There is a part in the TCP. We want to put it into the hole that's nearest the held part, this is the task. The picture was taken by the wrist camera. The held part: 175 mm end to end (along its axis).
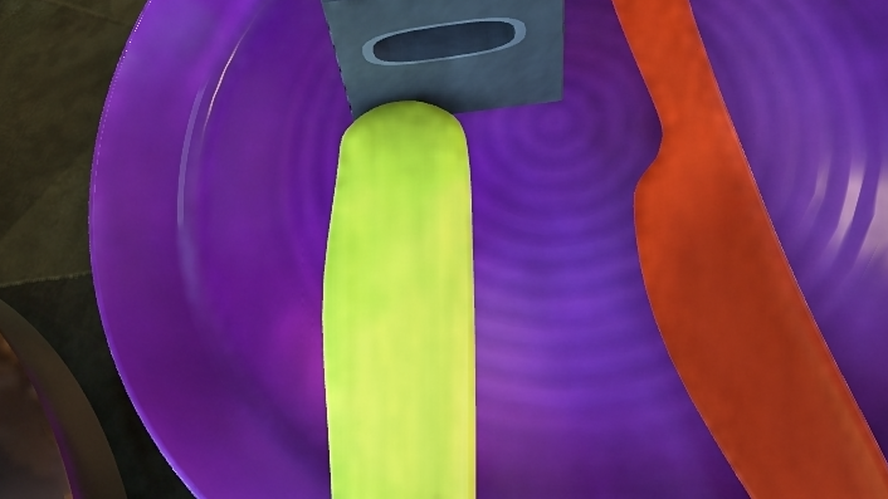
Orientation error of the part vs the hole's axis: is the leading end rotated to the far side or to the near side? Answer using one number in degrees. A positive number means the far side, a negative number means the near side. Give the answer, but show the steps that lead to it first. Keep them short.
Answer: Leading end at [399, 105]
50 mm back along its center line: [405, 397]
If it were straight, that would be at [417, 415]
The difference has a component of 16.7 px to the near side
At about 3.59 px/mm, that's 16.7 / 3.59 = 4.7 mm
Its tail end leans asin(4.7 / 50) = 5° that way, so its leading end points to the far side
Answer: 5
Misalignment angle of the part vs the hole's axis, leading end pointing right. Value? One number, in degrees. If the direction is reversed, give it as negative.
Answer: 1
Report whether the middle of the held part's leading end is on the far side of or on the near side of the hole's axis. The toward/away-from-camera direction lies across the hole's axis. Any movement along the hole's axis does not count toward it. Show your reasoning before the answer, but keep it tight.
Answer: Leading end at [399, 105], hole at [443, 41]
Gap along the axis ≈ 0.7 mm
Pushed straight in, it lands at [399, 101]
Its miss has a component of 55.6 px to the far side
Scale that way ≈ 4.7 px/mm
Offset = 55.6 / 4.7 = 11.8 mm
Answer: far side
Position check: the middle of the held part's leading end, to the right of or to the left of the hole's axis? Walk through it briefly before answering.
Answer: Leading end at [399, 105], hole at [443, 41]
Gap along the axis ≈ 0.7 mm
Pushed straight in, it lands at [399, 101]
Its miss has a component of 49.1 px left
Scale that way ≈ 6.58 px/mm
Offset = 49.1 / 6.58 = 7.5 mm
Answer: left
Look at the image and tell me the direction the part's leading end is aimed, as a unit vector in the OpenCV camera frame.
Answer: [-0.02, -0.69, 0.72]
